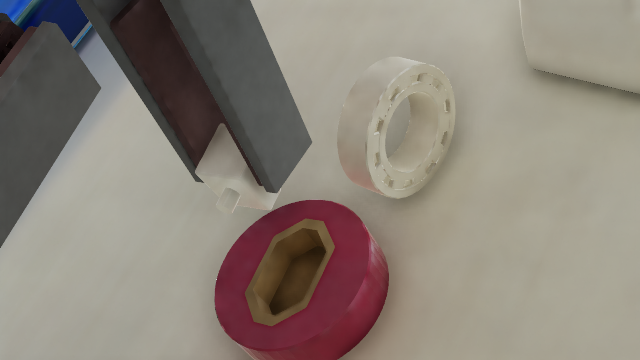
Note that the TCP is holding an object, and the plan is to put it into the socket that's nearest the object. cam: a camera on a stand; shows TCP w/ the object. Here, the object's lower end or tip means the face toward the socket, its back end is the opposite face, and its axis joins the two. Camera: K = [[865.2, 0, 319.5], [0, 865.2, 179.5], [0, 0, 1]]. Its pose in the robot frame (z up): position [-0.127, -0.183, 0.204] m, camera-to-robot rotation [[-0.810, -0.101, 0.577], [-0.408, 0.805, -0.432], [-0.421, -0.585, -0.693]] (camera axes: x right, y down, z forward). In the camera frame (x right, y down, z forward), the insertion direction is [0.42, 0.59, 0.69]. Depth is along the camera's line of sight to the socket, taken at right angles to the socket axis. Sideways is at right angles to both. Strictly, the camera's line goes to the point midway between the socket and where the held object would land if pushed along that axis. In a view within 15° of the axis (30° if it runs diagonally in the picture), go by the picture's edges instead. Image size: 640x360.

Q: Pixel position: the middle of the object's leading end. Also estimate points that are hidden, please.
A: (260, 183)
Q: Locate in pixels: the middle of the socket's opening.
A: (289, 270)
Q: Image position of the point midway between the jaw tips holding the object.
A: (252, 159)
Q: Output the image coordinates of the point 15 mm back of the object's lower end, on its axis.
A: (233, 153)
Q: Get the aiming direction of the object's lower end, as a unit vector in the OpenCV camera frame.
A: [0.44, 0.53, 0.72]
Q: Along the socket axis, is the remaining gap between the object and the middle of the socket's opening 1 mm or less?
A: No
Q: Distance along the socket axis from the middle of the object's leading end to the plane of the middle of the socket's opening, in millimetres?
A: 25.5 mm
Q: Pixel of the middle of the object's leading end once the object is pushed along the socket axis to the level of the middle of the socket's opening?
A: (299, 231)
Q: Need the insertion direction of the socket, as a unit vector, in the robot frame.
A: [0.00, 0.00, -1.00]
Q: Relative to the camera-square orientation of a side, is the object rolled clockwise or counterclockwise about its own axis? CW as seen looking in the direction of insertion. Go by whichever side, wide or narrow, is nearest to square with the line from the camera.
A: Counterclockwise
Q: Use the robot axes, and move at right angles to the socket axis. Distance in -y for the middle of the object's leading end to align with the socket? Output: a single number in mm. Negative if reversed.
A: -13.3
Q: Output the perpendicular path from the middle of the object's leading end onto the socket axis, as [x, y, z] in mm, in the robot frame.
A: [-3.2, 13.3, 0.0]
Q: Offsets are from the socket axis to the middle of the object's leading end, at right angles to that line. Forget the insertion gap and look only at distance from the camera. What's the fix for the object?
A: Move it toward the camera.
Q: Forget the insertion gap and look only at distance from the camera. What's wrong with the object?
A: Too far from the camera.
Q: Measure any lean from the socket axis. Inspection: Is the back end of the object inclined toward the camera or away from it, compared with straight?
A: The back end is inclined 2° toward the camera.
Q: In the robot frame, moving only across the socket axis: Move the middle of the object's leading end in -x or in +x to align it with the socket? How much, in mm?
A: -x, 3.2 mm
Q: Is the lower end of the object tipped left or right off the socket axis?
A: Right
